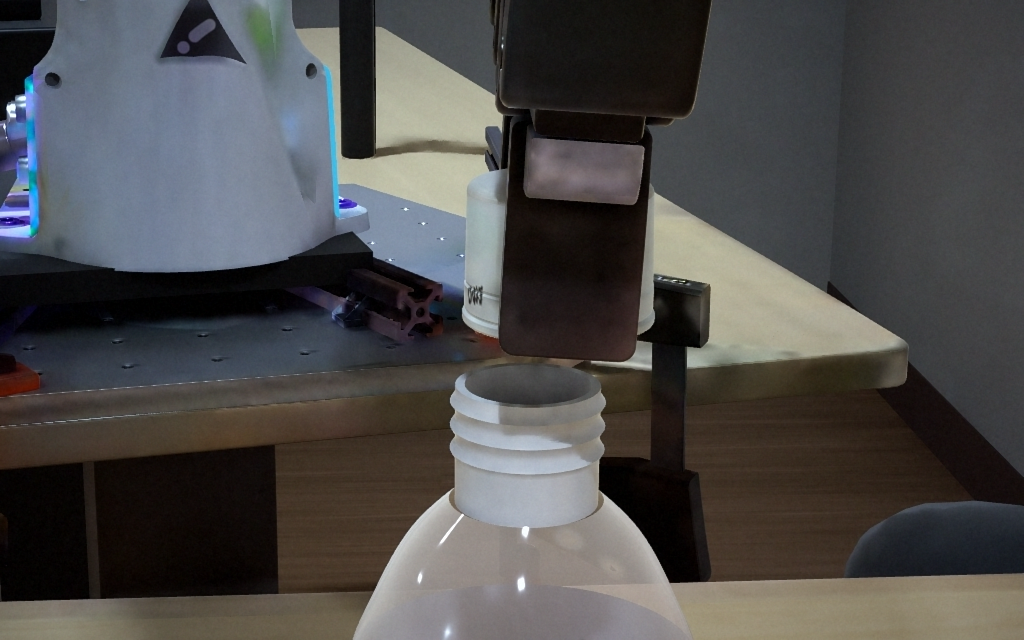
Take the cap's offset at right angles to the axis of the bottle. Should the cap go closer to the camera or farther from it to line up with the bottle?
Farther

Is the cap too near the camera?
Yes

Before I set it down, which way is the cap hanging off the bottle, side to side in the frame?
Right

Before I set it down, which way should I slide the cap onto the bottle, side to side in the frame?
Left
